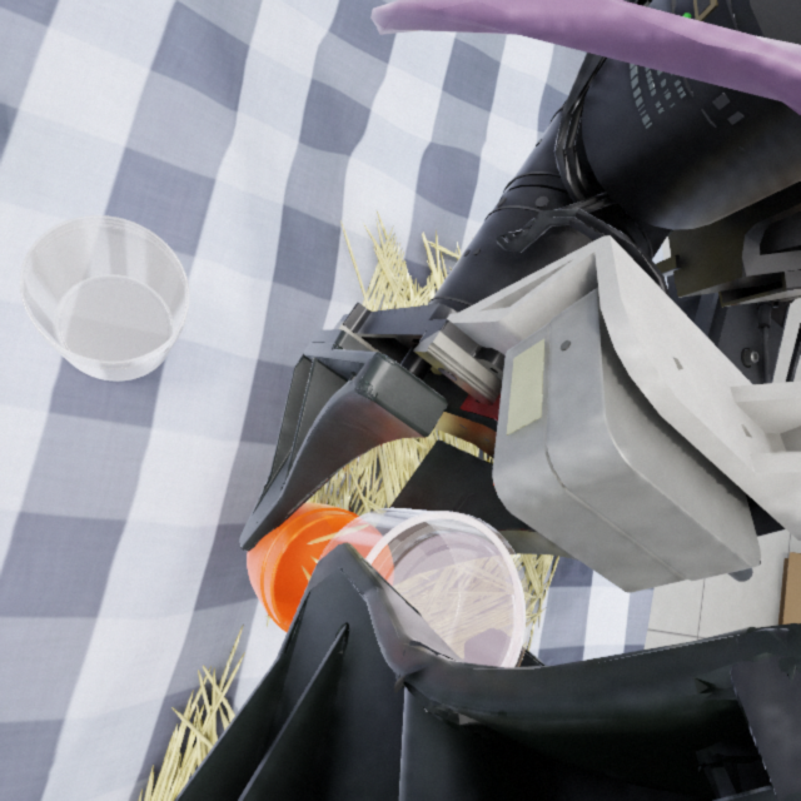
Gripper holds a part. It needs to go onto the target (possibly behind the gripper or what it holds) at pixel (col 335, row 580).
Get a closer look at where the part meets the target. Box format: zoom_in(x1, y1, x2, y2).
zoom_in(190, 500, 470, 780)
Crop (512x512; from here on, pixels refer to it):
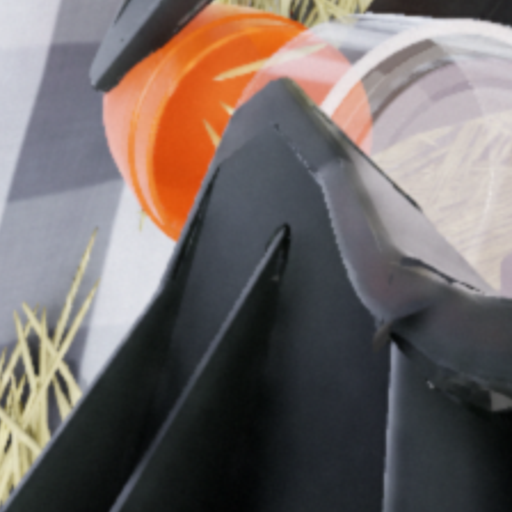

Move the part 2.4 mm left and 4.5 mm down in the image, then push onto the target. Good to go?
No. Tilt the part's back end 4 deg down in the image, pivoting on its leading end. Then make that move, and guide it straight on.
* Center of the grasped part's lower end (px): (363,172)
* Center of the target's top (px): (266,146)
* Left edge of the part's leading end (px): (213,195)
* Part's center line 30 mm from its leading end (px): (469,217)
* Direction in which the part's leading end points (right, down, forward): [-0.47, 0.13, 0.88]
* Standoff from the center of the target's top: 38.1 mm
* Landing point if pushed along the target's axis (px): (278,120)
